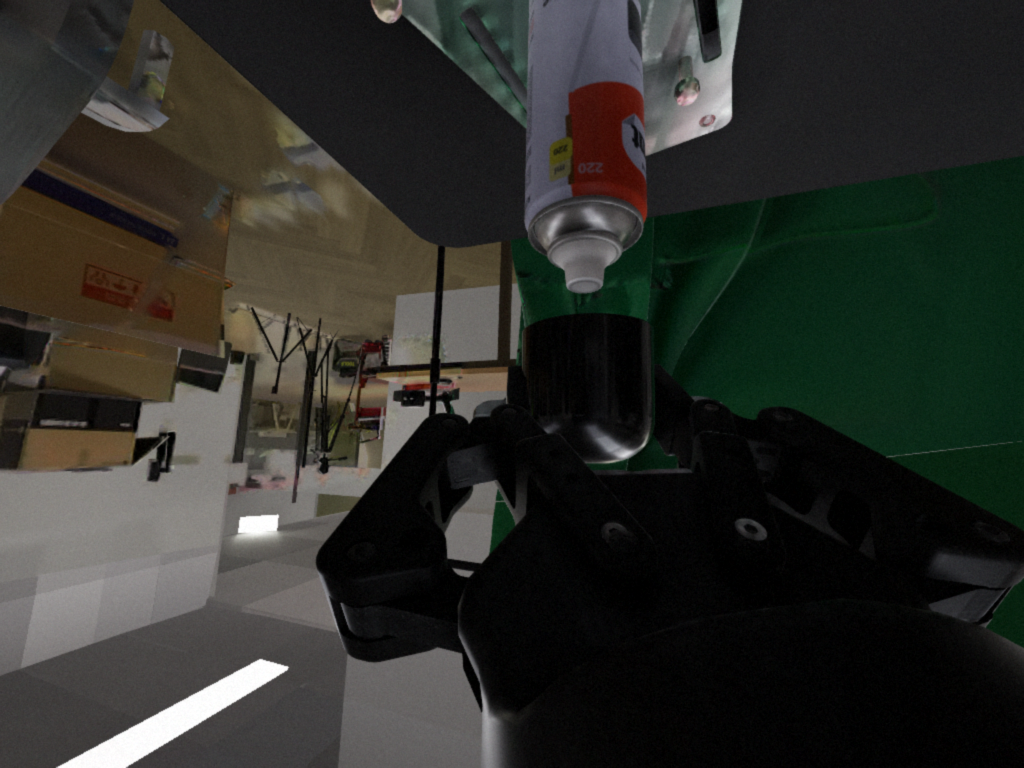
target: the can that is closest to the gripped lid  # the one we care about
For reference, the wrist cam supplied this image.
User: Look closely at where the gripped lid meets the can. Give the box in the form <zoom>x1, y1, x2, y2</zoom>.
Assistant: <zoom>490, 220, 770, 500</zoom>
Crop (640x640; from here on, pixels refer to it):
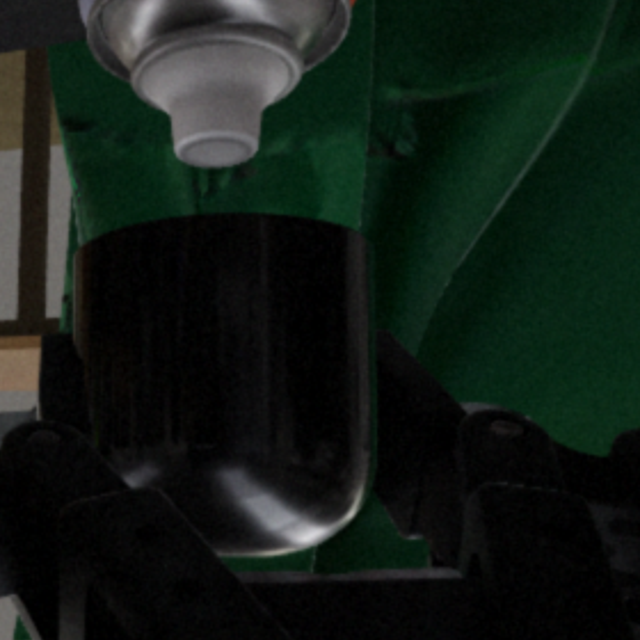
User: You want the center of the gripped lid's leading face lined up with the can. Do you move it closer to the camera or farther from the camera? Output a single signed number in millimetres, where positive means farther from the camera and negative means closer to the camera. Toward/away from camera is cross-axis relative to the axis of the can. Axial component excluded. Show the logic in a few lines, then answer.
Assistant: Leading end at (218, 260), can at (215, 153)
Gap along the axis ≈ 21.3 mm
Pushed straight on, it lands at (218, 150)
Its miss has a component of 3.3 px closer to the camera
Scale that way ≈ 2.14 px/mm
Offset = 3.3 / 2.14 = 1.5 mm
Answer: 1.5
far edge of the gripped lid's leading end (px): (218, 295)
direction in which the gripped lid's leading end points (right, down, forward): [0.02, -0.99, 0.15]
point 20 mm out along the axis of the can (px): (216, 256)
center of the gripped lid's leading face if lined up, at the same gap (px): (216, 262)
